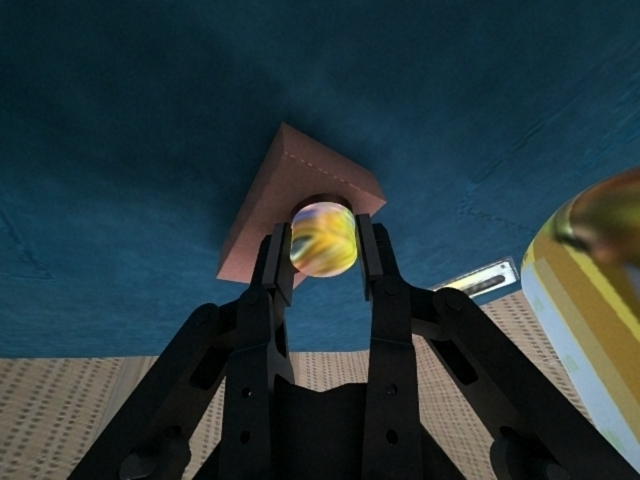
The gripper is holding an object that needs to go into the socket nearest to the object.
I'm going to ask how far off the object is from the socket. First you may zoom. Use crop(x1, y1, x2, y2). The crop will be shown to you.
crop(280, 170, 390, 280)
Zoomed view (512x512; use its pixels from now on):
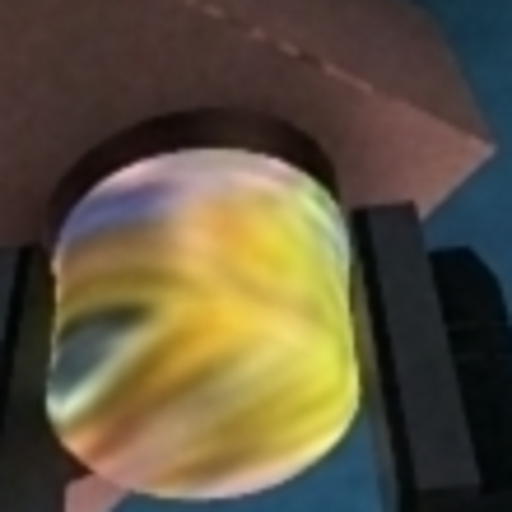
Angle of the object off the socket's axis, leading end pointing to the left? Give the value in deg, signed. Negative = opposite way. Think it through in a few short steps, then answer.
Leading end at (201, 261)
20 mm back along its center line: (204, 394)
If it were straight, that would be at (228, 400)
The difference has a component of 22.3 px to the left
At about 9.38 px/mm, that's 22.3 / 9.38 = 2.4 mm
Its back end leans asin(2.4 / 20) = 7° that way, so its leading end points to the right
So: -7
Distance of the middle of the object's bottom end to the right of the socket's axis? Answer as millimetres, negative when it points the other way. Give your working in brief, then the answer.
Leading end at (201, 261), socket at (191, 225)
Gap along the axis ≈ 6.0 mm
Pushed straight in, it lands at (194, 225)
Its miss has a component of 2.5 px to the right
Scale that way ≈ 8.15 px/mm
Offset = 2.5 / 8.15 = 0.3 mm
So: 0.3
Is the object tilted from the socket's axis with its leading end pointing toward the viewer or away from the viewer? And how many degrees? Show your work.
If it were straight, the object would be seen about 49° from end-on
It's seen about 45° from end-on
Its back end leans 49 - 45 = 4° toward the viewer, so its leading end points away from the viewer
So: 4° away
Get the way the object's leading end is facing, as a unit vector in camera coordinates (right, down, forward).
[-0.01, -0.75, 0.67]
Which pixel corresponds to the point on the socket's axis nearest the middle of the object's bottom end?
(198, 261)
